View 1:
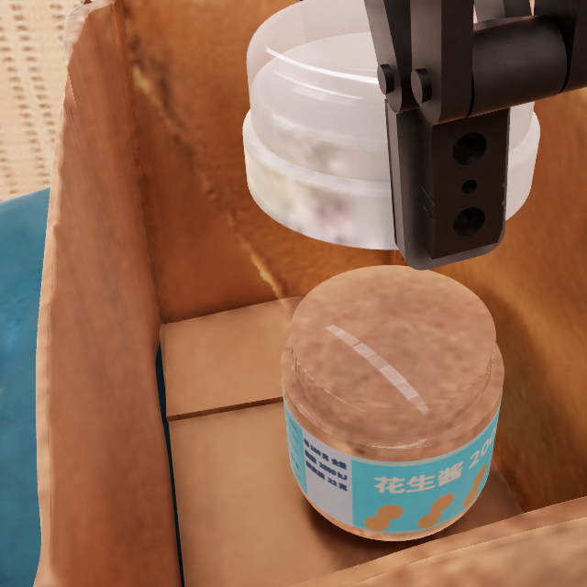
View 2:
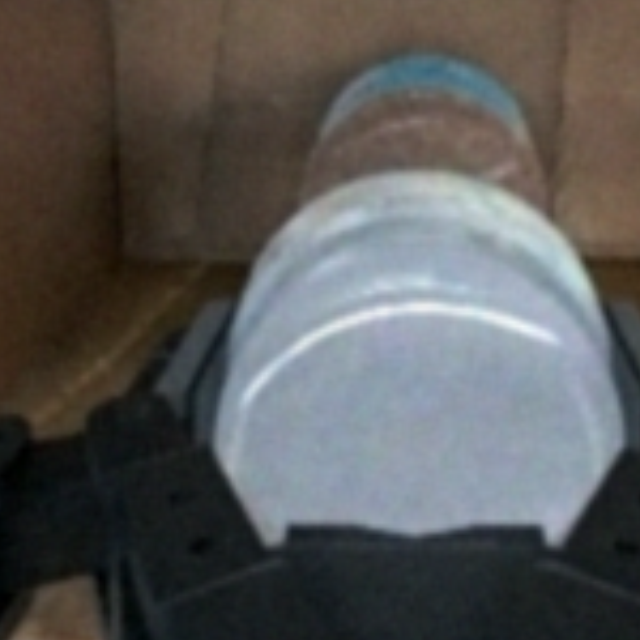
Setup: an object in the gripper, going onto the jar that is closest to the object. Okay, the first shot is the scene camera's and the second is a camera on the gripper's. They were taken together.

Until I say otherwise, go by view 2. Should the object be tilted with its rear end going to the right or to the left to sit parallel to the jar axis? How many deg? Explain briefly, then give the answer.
Leading end at [419, 339]
30 mm back along its center line: [419, 445]
If it were straight, that would be at [417, 441]
The difference has a component of 1.6 px to the right
At about 6.15 px/mm, that's 1.6 / 6.15 = 0.3 mm
Its rear end leans asin(0.3 / 30) = 1° that way, so its leading end points to the left
Answer: 1° left
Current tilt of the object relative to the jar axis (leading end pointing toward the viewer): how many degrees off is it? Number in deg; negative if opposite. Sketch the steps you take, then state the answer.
Leading end at [419, 339]
30 mm back along its center line: [419, 445]
If it were straight, that would be at [417, 441]
The difference has a component of 3.5 px away from the viewer
At about 5.63 px/mm, that's 3.5 / 5.63 = 0.6 mm
Its rear end leans asin(0.6 / 30) = 1° that way, so its leading end points toward the viewer
Answer: 1
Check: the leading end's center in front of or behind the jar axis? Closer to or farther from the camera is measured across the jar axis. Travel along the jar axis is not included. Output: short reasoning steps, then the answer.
View 2: leading end at [419, 339], jar at [423, 234]
View 1: leading end at [386, 170], jar at [391, 326]
Let g be the gap along the axis, d the offset away from view 2's camera, and s the offset to the right in view 2
s ≈ -0.6 mm
In view 2 it looks 19.9 mm out along the axis: 0.41 g + 0.91 d = 19.9
In view 1 it looks 39.4 mm out along the axis: 0.75 g + 0.21 d + 0.63 s = 39.4
Solving: g = 53.7 mm, d = -2.3 mm
Answer: In front
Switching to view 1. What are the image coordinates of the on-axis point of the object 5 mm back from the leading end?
[387, 152]
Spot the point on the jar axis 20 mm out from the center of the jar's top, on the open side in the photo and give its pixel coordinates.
[392, 273]
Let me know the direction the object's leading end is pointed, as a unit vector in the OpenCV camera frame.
[0.04, 0.78, 0.62]
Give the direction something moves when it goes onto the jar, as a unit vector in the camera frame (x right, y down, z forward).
[0.06, 0.78, 0.63]
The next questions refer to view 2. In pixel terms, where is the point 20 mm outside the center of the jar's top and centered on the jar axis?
[422, 271]
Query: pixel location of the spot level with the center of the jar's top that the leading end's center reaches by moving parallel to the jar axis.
[421, 225]
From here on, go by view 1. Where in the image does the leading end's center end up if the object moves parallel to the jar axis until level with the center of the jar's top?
[383, 329]
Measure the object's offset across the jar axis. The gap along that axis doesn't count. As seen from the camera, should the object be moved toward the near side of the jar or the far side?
far
